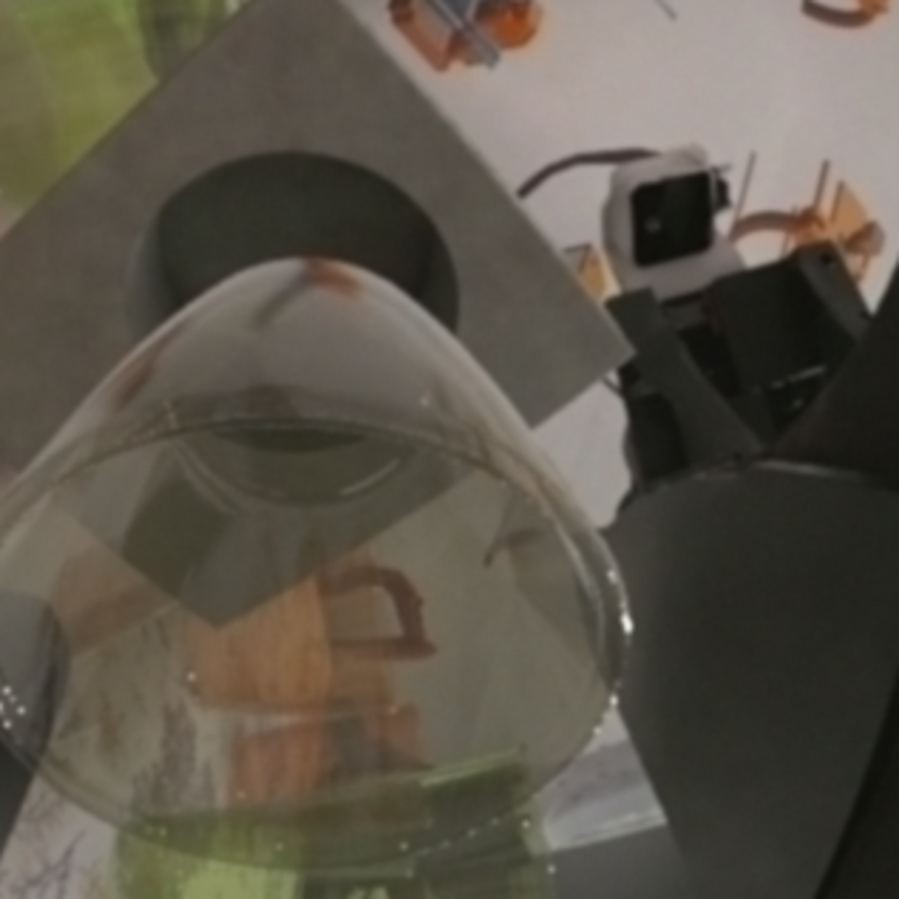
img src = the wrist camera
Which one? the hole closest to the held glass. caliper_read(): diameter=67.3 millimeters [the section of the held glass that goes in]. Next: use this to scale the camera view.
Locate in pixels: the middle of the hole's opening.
(290, 315)
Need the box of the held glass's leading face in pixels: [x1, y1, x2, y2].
[164, 256, 446, 509]
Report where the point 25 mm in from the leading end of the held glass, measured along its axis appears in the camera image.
(302, 459)
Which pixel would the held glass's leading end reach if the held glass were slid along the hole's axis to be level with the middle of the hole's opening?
(307, 345)
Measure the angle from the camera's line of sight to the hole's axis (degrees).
26
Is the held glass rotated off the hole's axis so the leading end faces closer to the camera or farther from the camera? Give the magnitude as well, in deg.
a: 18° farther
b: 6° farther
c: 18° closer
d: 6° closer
b
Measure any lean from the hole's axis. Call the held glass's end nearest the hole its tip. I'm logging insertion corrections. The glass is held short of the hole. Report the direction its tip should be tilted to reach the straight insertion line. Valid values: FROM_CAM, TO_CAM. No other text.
TO_CAM
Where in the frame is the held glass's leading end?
(305, 392)
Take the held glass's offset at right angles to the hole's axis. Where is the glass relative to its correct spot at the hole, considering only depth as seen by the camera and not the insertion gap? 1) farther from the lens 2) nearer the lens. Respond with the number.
1
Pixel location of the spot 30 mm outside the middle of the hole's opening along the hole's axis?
(285, 391)
